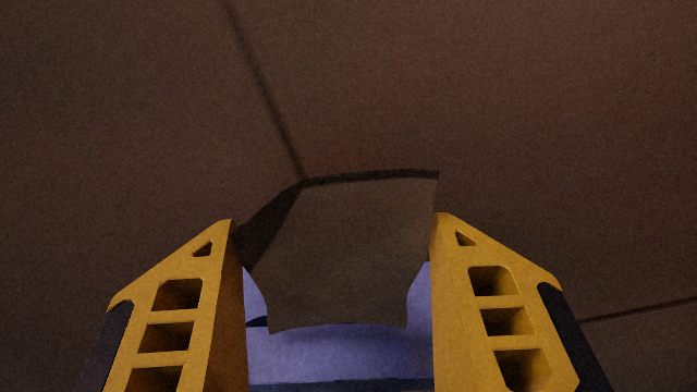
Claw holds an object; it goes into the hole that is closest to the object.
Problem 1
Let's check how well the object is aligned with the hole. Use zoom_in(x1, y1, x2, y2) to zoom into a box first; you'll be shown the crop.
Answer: zoom_in(180, 90, 470, 380)
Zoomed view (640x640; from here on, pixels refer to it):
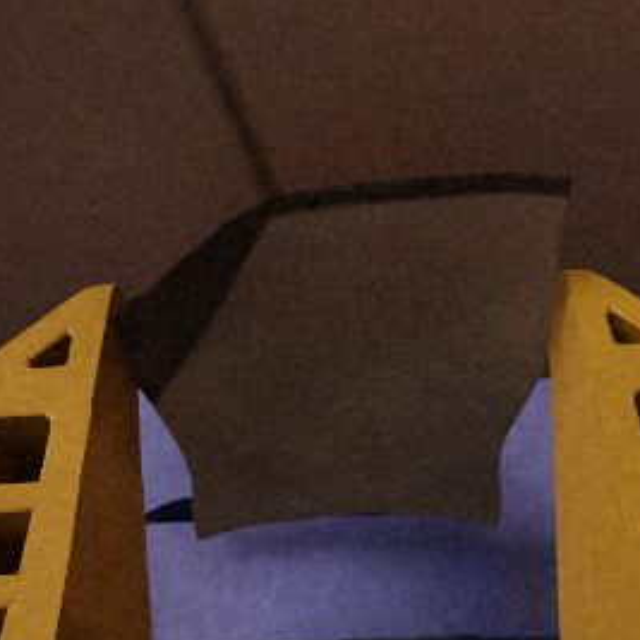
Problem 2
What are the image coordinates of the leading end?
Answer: (347, 523)
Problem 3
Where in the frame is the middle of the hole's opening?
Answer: (295, 502)
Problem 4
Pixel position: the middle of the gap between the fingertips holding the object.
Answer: (341, 296)
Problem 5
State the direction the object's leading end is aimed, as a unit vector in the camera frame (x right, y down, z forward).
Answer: [-0.03, 0.57, 0.82]
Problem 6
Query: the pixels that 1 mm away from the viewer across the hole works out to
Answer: 4.9
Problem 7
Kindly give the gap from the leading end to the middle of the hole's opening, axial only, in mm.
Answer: 5.5 mm
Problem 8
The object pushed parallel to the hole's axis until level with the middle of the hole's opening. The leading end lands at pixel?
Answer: (347, 533)
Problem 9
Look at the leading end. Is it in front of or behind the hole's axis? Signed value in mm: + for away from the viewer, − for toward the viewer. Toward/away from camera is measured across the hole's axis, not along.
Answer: -6.3
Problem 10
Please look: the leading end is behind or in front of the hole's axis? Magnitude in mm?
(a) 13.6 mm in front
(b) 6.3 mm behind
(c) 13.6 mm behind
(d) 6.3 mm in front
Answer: d
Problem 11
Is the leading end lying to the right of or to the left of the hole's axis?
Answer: right
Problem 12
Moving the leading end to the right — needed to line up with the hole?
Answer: no
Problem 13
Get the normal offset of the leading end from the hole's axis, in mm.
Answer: 12.0 mm
